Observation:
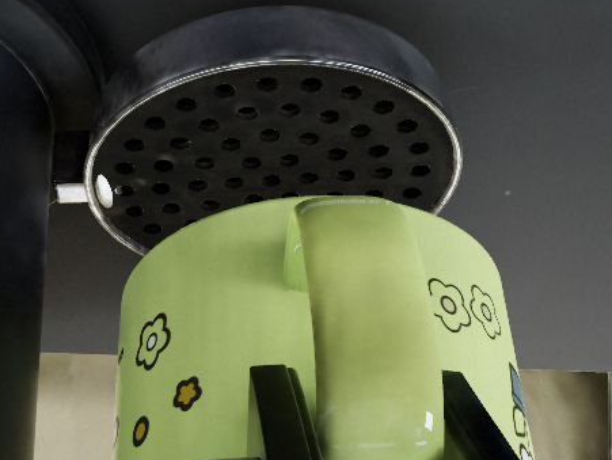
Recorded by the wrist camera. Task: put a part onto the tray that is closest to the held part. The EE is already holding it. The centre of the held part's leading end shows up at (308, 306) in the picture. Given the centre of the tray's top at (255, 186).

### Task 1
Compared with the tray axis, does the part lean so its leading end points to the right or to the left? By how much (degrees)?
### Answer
Right, 1°

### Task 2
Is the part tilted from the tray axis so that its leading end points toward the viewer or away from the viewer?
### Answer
Away

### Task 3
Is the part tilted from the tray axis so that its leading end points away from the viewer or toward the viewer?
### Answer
Away

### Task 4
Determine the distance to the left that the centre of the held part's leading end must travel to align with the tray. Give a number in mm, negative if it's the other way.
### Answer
10.5

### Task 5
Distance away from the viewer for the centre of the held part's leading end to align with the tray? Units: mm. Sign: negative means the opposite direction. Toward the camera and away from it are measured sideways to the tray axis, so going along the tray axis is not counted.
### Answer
0.6
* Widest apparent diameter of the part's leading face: 379 px
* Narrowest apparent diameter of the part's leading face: 199 px
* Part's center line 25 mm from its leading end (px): (313, 406)
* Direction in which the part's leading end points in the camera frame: [0.01, -0.84, 0.54]
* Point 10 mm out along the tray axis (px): (257, 222)
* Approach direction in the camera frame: [-0.01, -0.88, 0.48]
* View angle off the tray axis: 56°
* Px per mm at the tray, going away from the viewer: 2.3
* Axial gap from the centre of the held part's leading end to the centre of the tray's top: 33.3 mm
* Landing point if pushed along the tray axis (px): (299, 182)
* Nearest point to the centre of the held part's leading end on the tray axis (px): (261, 310)
